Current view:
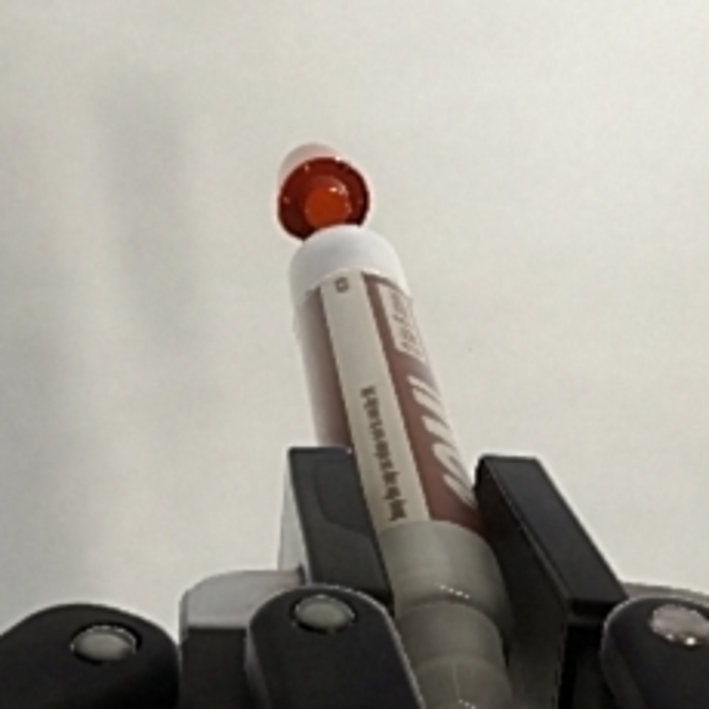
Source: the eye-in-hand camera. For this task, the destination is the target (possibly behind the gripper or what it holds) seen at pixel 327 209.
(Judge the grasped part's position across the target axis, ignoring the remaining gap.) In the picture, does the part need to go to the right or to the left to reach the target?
It needs to go to the right.
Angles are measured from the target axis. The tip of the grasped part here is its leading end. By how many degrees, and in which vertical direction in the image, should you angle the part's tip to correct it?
7.9° down
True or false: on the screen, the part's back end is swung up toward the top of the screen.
False
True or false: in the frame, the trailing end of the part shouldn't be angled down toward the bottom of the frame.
True
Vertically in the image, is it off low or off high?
High
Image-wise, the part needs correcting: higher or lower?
Lower
